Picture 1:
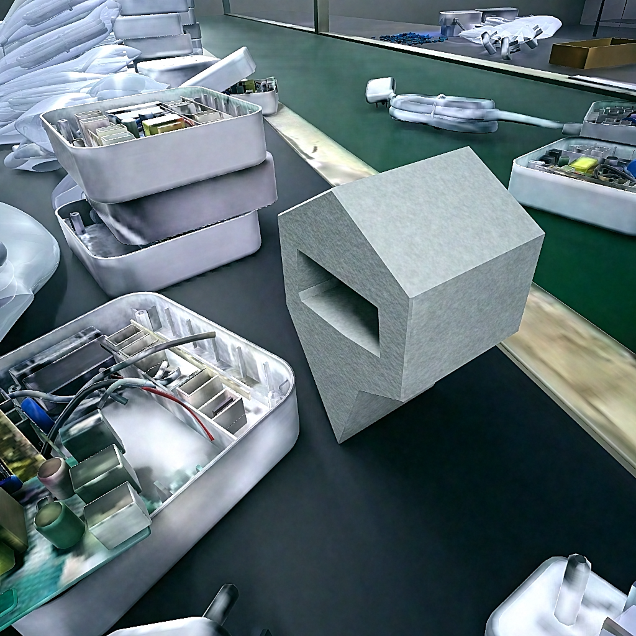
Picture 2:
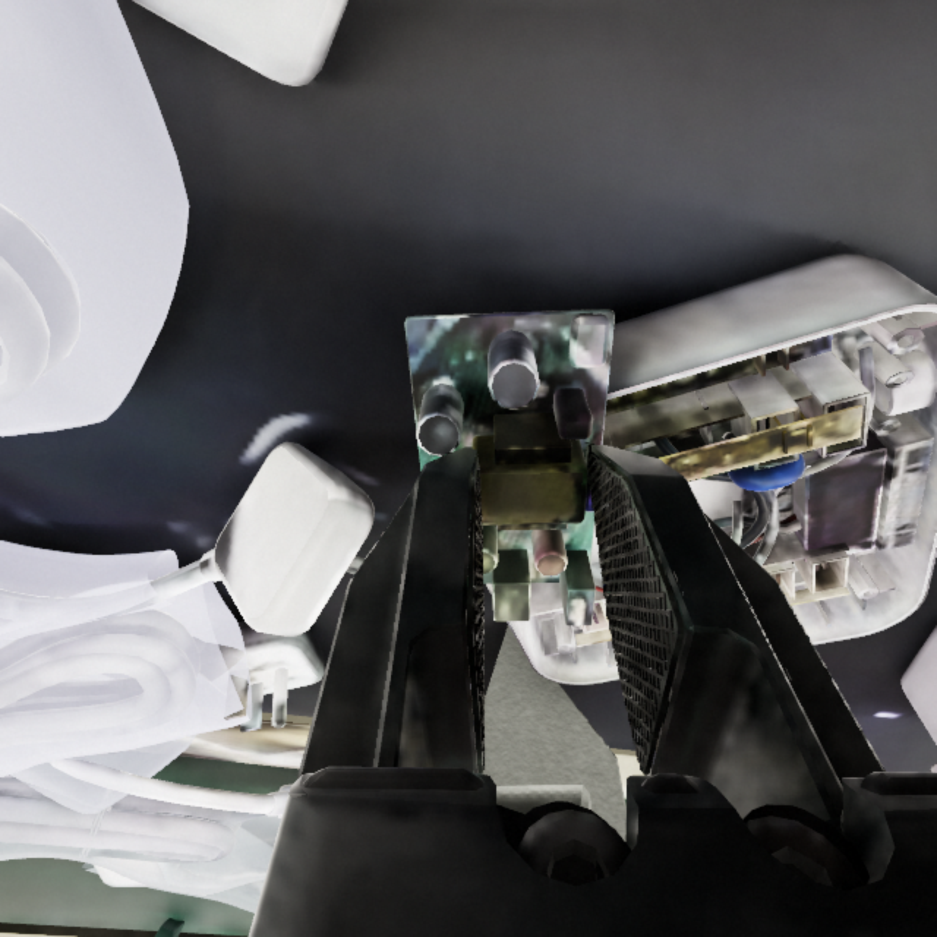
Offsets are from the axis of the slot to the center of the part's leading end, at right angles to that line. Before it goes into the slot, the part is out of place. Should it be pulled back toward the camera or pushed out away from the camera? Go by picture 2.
Pulled back
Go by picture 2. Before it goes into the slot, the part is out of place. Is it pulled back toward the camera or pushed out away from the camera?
Pushed out
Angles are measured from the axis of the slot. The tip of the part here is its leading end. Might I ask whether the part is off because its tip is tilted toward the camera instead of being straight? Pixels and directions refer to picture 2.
Yes
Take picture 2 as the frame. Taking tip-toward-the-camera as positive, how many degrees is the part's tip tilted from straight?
7 degrees
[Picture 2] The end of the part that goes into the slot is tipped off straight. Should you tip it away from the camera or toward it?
away
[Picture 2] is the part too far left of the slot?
no
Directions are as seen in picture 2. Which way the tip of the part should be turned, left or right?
It should be turned to the right.
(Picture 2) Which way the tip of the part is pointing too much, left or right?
It points too much to the left.
